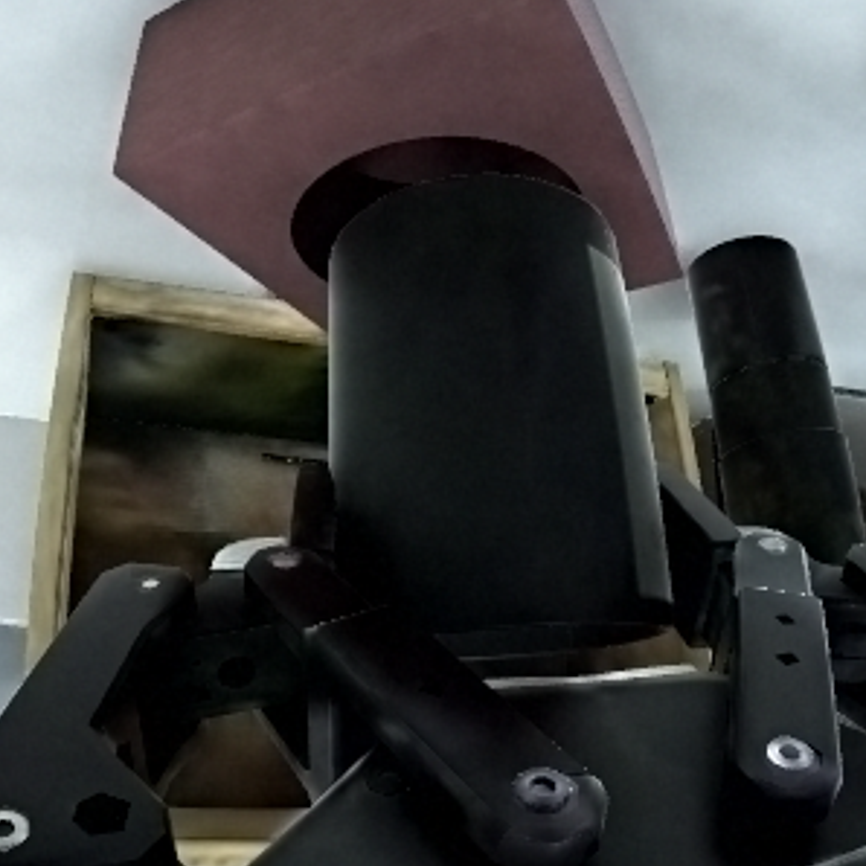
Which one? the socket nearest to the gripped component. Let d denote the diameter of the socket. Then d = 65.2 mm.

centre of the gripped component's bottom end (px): [472, 255]
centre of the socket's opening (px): [440, 233]
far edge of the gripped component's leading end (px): [475, 320]
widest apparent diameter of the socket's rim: 297 px
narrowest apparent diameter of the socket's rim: 169 px
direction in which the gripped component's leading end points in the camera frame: [-0.02, -0.92, 0.39]
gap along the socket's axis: 4 mm
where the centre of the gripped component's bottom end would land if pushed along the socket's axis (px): [470, 239]
